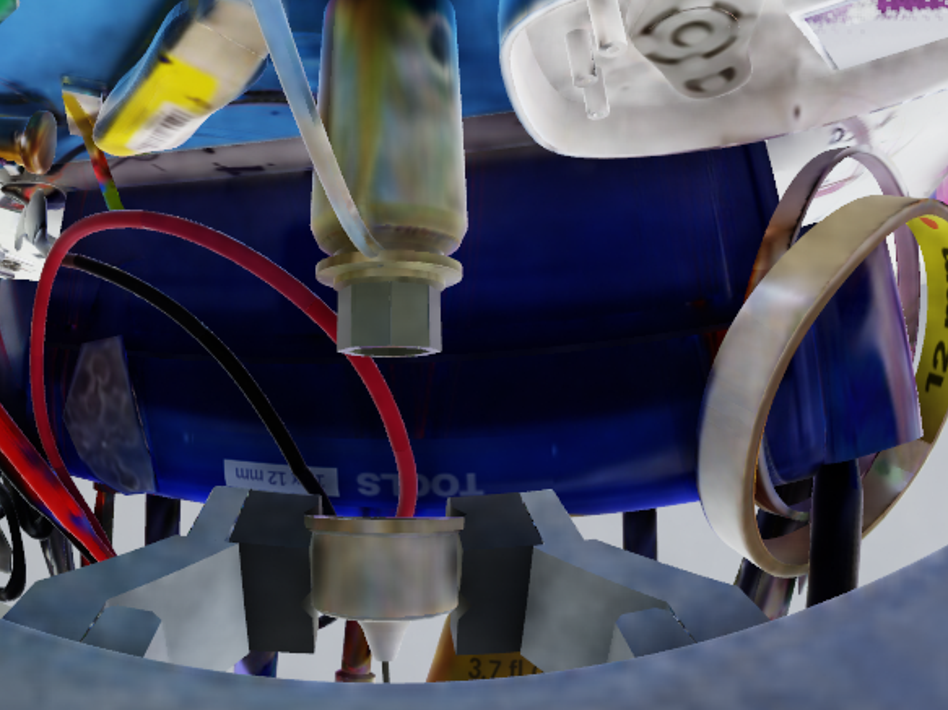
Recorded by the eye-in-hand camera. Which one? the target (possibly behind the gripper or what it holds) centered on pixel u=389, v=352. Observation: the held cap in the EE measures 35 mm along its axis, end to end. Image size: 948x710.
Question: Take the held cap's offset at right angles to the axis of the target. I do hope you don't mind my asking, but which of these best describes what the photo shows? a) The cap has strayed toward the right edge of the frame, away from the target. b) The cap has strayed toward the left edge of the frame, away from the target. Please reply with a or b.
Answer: b

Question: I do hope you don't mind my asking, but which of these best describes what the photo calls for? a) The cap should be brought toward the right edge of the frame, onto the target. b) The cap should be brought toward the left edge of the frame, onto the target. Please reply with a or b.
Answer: a

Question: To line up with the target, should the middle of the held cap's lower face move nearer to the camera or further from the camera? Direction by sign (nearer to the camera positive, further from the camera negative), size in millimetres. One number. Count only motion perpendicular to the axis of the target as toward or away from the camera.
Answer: -1.9

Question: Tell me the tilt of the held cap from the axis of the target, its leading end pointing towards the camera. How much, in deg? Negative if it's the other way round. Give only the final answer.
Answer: -7
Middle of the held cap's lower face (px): (384, 518)
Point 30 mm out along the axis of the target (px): (391, 571)
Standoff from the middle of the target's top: 22.3 mm
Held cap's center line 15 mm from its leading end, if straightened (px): (385, 625)
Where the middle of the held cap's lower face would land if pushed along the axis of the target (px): (383, 350)
